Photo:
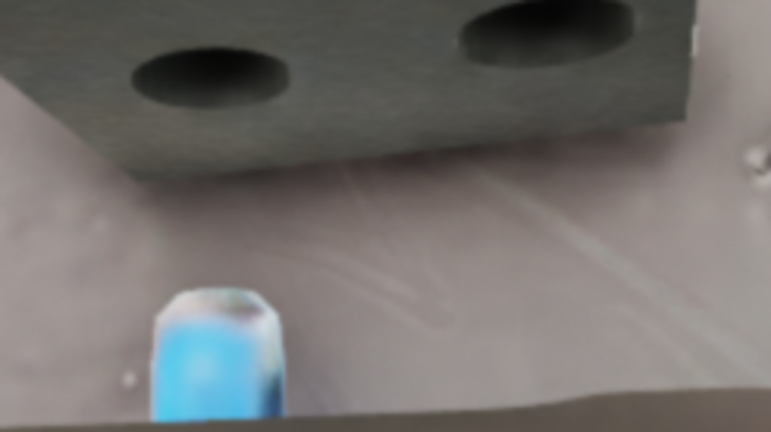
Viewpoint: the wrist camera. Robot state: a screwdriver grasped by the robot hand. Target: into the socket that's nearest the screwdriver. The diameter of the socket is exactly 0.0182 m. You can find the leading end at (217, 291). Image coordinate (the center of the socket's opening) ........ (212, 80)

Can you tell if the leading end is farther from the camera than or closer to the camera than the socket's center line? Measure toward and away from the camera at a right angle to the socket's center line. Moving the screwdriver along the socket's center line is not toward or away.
Farther
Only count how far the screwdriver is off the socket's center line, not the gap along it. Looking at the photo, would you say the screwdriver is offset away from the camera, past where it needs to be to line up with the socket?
Yes
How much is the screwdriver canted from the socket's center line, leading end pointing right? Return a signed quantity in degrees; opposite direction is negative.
-0.1
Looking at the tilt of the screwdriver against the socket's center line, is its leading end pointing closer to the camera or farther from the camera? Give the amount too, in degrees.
1.1 degrees closer
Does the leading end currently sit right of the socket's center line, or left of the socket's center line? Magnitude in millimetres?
0.3 mm right
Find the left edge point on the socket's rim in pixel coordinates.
(130, 81)
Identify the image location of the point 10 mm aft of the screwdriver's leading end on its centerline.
(218, 381)
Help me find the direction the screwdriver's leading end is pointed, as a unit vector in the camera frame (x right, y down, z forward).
[0.00, -0.99, 0.16]
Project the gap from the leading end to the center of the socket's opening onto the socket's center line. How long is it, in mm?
23.9 mm
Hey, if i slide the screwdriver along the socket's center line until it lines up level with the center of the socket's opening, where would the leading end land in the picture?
(215, 87)
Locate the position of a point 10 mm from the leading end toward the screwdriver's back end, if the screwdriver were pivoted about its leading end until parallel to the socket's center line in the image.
(218, 380)
